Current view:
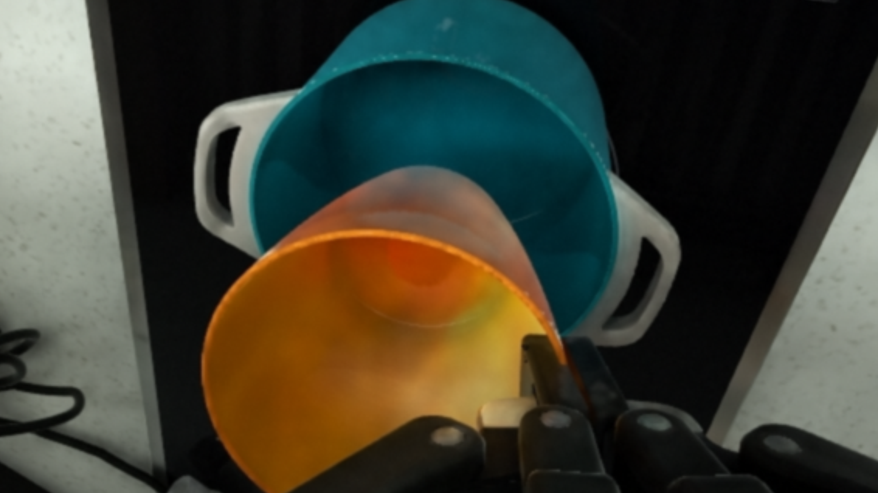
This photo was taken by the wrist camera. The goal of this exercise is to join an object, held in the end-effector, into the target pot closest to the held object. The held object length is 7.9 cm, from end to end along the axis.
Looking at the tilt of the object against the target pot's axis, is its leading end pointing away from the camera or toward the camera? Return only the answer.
away
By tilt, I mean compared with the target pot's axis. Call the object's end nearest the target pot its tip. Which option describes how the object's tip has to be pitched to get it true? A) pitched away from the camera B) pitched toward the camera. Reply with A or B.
B
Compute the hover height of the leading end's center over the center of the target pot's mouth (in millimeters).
4.4
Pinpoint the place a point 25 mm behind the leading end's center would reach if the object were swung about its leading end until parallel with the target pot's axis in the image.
[410, 292]
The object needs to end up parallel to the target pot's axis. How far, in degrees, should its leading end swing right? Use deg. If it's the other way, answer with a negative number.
0
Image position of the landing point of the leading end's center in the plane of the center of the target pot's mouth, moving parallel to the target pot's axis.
[427, 234]
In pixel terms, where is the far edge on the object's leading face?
[405, 311]
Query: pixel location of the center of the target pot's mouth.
[427, 233]
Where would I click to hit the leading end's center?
[425, 242]
